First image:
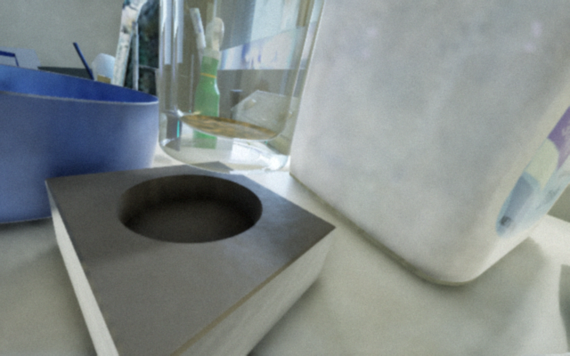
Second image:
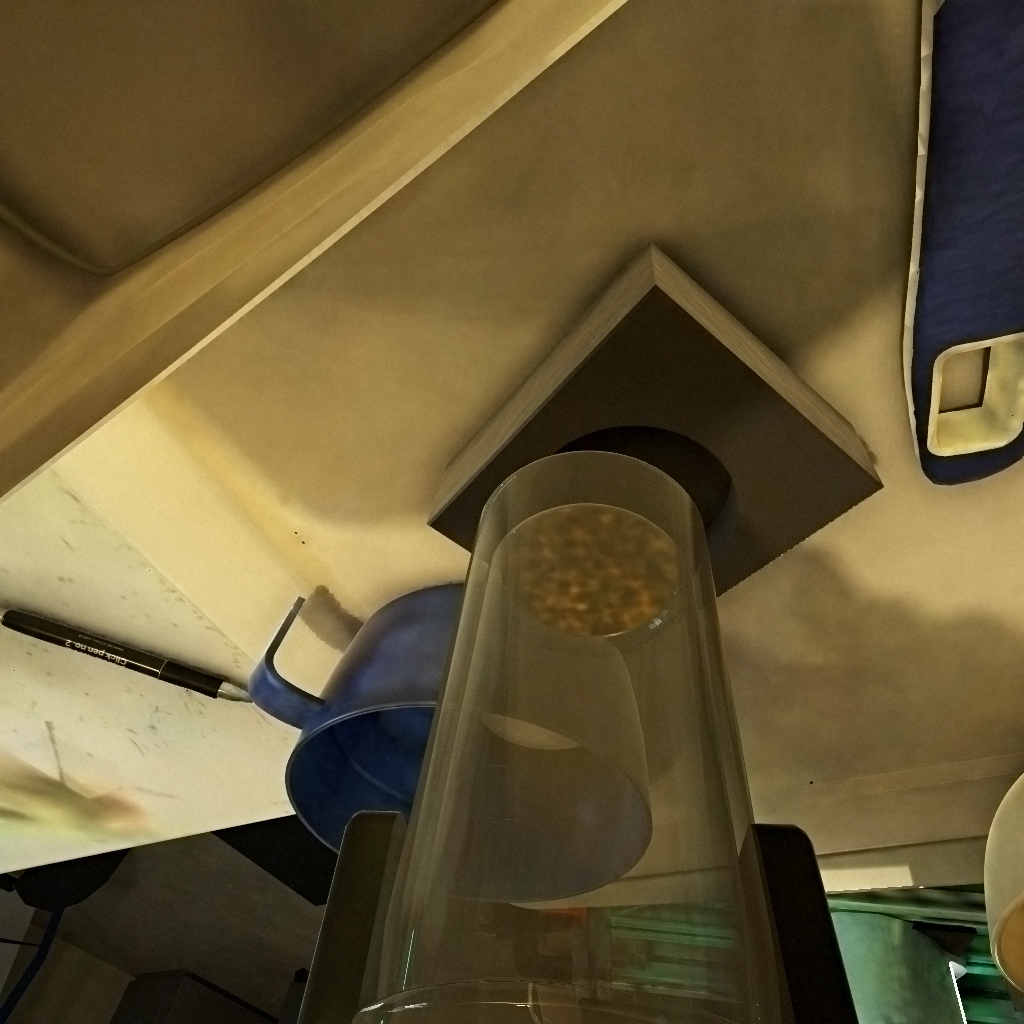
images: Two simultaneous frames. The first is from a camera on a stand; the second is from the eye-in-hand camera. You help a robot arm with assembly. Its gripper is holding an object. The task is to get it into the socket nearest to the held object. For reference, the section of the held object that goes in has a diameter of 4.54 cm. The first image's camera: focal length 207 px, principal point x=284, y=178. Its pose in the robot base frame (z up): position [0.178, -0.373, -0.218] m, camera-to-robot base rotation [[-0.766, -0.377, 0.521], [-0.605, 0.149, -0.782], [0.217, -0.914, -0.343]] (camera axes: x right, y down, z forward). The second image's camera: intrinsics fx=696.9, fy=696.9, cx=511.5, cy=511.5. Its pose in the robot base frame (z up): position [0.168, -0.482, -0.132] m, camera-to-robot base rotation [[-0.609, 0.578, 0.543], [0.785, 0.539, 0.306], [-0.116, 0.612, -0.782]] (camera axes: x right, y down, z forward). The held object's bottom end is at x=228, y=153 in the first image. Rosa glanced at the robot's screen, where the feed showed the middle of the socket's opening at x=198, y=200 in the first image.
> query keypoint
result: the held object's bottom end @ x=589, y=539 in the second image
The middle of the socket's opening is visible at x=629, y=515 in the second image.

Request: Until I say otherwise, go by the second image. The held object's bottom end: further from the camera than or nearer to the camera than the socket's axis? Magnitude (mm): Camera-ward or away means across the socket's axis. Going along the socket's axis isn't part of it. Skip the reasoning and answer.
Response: 7.1 mm nearer

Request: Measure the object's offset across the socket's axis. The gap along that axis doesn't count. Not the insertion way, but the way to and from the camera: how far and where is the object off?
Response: 7.1 mm too close to the camera

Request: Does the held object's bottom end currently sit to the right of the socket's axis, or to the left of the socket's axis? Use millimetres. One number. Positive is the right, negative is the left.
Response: -8.6

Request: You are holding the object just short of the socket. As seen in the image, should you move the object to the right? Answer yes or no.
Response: Yes
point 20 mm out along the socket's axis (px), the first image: x=203, y=147
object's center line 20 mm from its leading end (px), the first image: x=235, y=98
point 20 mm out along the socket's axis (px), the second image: x=631, y=576
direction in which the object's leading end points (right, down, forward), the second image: [0.11, -0.61, 0.78]
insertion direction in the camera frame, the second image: [0.12, -0.61, 0.78]
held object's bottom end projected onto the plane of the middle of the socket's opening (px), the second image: x=591, y=490
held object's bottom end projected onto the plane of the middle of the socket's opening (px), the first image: x=223, y=193
